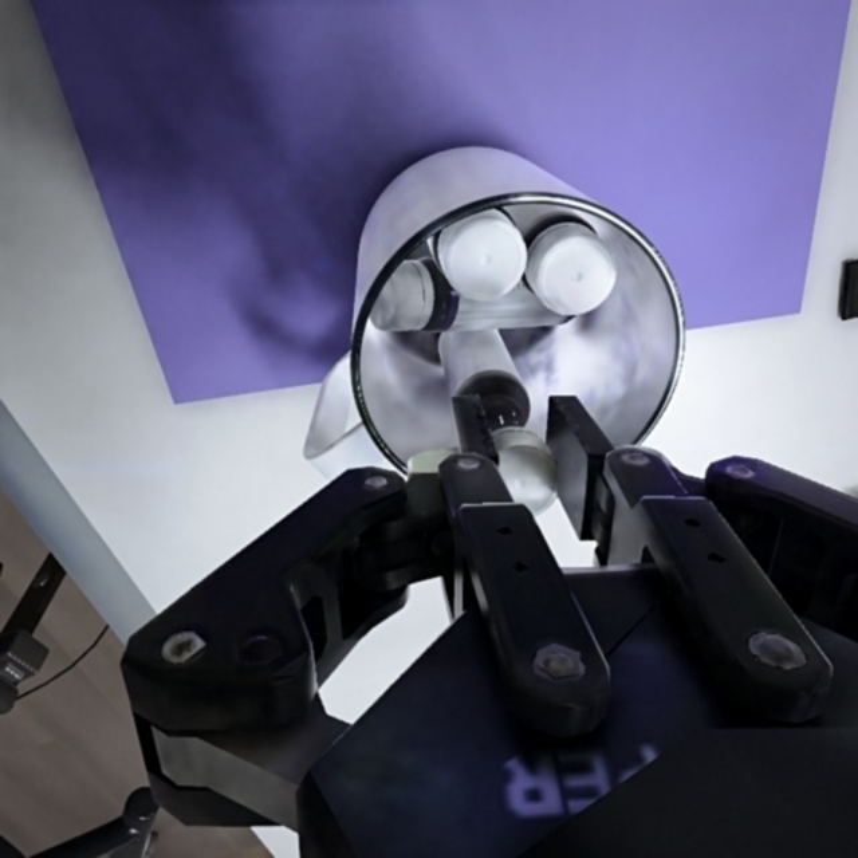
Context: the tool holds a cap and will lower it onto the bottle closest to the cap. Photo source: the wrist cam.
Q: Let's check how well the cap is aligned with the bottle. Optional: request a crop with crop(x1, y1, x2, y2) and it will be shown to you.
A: crop(420, 370, 590, 540)
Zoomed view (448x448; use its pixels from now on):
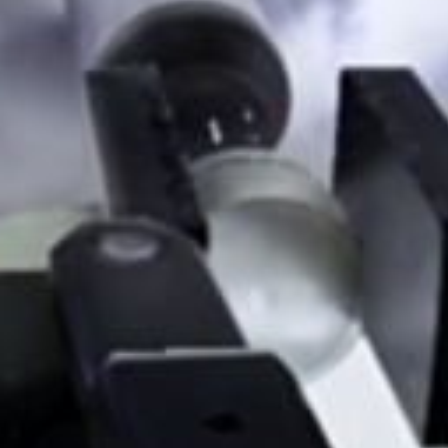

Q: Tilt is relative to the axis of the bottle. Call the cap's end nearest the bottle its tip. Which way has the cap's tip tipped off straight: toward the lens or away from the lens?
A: Away from the lens, by 10°.

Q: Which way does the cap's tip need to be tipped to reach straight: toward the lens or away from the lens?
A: Toward the lens, by 10°.
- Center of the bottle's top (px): (206, 146)
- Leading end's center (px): (240, 247)
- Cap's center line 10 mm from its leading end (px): (258, 285)
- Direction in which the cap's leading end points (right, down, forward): [-0.06, -0.32, 0.95]
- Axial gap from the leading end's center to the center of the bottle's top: 22.2 mm
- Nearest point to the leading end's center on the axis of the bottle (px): (242, 249)
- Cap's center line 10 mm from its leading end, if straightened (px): (259, 301)
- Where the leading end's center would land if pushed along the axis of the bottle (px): (204, 144)
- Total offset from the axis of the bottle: 0.4 mm
